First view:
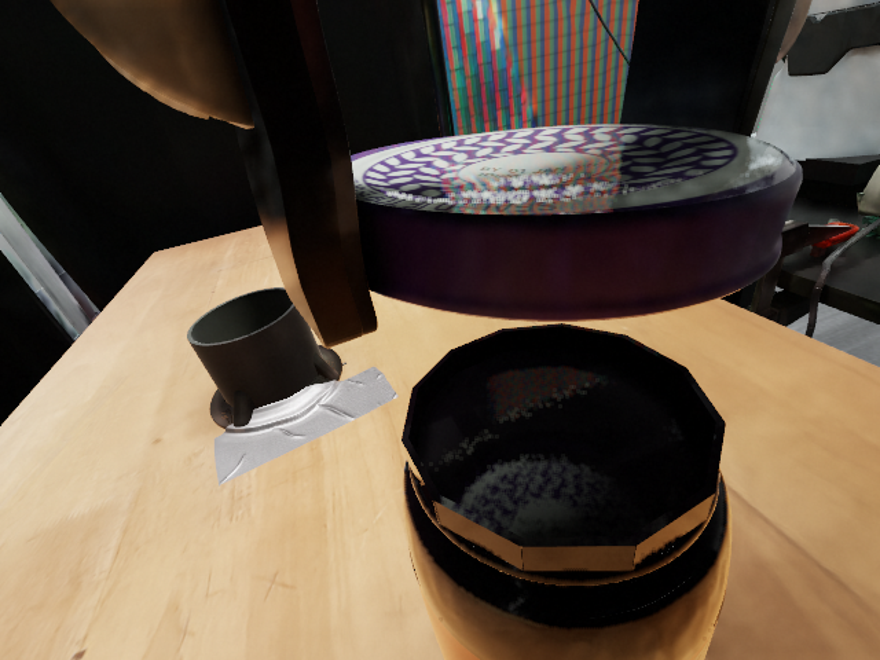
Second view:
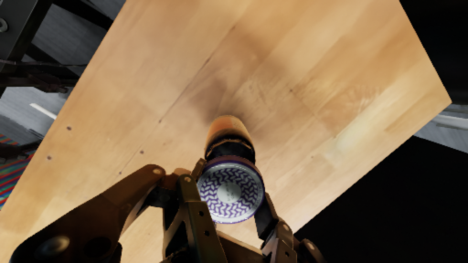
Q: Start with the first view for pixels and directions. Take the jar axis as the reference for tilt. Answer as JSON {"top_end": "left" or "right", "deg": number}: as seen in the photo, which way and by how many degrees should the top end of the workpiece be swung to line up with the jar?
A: {"top_end": "left", "deg": 6}

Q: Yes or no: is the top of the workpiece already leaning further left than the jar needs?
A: no

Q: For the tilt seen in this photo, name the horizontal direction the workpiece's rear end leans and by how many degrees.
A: Right, 6°

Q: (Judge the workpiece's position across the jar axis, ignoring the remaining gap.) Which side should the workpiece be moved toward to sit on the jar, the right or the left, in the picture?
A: right

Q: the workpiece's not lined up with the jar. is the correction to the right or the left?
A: to the right

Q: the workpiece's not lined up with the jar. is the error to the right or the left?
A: to the left

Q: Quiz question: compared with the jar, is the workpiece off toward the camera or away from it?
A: Away from it

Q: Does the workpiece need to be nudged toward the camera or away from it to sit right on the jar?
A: Toward it
